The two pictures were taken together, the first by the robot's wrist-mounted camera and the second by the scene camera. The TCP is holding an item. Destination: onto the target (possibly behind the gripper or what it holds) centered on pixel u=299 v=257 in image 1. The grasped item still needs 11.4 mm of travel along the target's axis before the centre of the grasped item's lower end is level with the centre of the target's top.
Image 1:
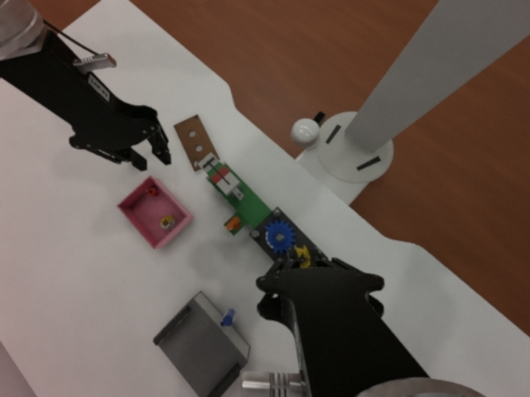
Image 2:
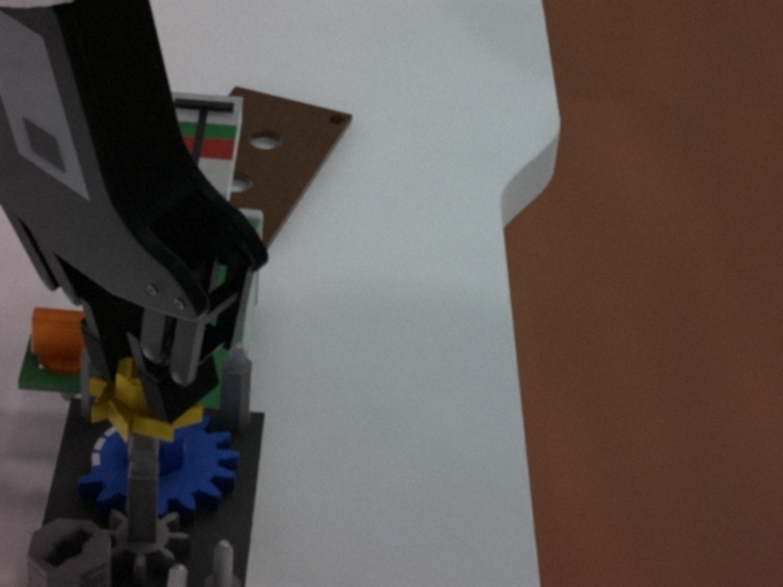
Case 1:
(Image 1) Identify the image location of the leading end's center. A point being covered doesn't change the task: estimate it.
(301, 258)
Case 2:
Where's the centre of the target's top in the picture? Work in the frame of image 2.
(143, 440)
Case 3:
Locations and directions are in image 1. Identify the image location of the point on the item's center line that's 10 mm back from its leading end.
(302, 259)
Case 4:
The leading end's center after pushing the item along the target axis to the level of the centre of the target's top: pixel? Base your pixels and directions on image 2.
(144, 440)
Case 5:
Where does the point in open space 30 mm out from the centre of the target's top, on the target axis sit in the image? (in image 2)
(144, 355)
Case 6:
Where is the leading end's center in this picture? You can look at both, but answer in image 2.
(145, 408)
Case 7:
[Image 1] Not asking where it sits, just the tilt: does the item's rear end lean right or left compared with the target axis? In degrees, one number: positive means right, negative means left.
0
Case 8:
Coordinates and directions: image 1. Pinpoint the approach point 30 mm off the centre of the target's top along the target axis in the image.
(303, 262)
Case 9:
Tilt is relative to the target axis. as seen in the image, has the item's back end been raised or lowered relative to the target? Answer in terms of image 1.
it's been raised.
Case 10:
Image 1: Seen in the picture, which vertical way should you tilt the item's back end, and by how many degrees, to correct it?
Down, 4°
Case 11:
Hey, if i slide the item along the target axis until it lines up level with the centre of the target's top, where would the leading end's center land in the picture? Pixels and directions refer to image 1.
(299, 257)
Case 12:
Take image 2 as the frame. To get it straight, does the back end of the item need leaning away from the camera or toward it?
Toward the camera
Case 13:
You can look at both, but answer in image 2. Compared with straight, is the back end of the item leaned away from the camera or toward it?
Away from the camera
